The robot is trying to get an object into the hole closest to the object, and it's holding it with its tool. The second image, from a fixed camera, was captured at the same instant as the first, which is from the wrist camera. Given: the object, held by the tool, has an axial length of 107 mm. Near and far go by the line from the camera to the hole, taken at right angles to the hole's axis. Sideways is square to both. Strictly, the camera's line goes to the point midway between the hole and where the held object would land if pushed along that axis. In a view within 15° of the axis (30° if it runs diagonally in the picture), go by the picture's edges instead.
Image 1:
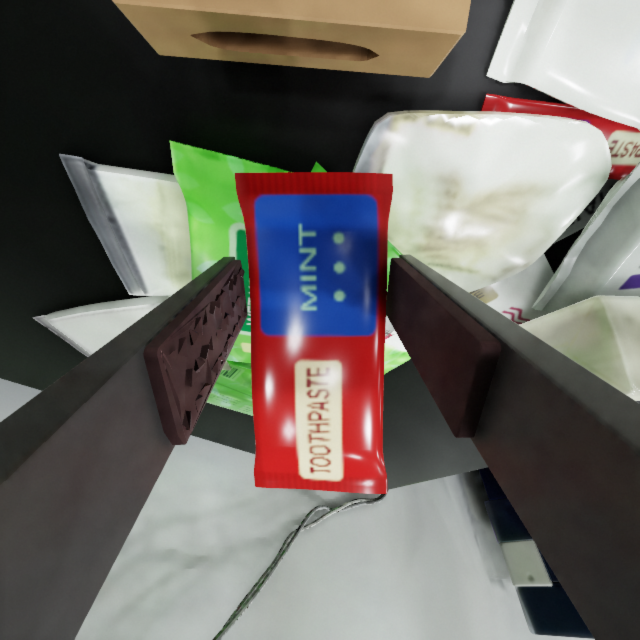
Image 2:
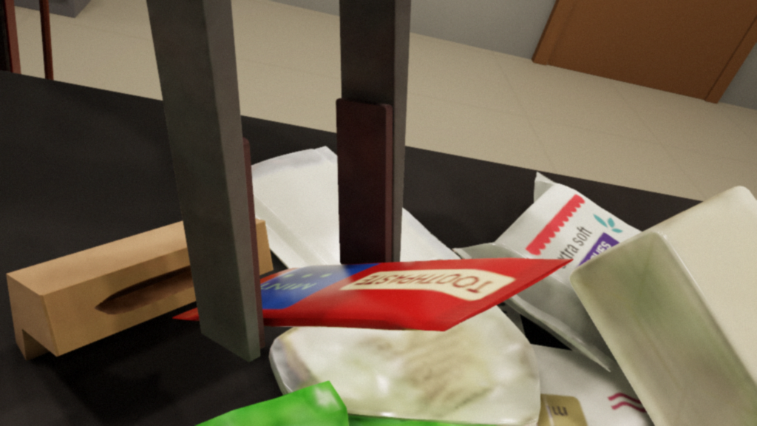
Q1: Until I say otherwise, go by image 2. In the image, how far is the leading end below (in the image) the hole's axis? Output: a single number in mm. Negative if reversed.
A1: -6.2
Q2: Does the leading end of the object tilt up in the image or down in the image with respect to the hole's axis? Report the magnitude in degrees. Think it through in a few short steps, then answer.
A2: Leading end at (237, 291)
50 mm back along its center line: (341, 289)
If it were straight, that would be at (337, 328)
The difference has a component of 37.0 px up in the image
At about 3.75 px/mm, that's 37.0 / 3.75 = 9.9 mm
Its back end leans asin(9.9 / 50) = 11° that way, so its leading end points down in the image
Answer: Down, 11 deg
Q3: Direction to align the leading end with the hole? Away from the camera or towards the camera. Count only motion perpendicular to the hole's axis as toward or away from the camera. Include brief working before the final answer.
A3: Image 2: leading end at (237, 291), hole at (168, 284)
Image 1: leading end at (314, 172), hole at (287, 46)
Let g be the gap along the axis, d the offset away from image 2's camera, and s the offset downward in image 2
s ≈ -6.2 mm
In image 2 it looks 20.6 mm out along the axis: 0.49 g + 0.87 d + 0.02 s = 20.6
In image 1 it looks 26.9 mm out along the axis: 0.9 g + 0.24 d + 0.37 s = 26.9
Solving: g = 30.7 mm, d = 6.5 mm
Answer: Towards
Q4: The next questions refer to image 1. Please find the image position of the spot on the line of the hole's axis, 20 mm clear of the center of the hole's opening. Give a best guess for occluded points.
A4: (285, 130)
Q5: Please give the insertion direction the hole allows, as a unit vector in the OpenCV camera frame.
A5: [0.06, -0.95, -0.29]
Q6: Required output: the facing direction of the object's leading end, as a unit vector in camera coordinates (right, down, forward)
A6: [-0.03, -0.99, -0.11]
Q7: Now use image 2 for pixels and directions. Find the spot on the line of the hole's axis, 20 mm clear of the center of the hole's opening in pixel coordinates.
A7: (196, 296)
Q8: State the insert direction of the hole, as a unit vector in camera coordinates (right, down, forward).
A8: [-0.71, -0.11, 0.70]
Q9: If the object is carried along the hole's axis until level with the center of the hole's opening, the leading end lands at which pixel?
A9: (191, 274)
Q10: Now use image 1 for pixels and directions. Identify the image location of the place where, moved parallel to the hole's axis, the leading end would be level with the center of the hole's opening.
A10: (320, 47)
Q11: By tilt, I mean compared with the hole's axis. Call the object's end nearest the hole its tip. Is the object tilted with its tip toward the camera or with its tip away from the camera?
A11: It's tilted 11° with its tip away from the camera.
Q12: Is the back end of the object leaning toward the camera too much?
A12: Yes
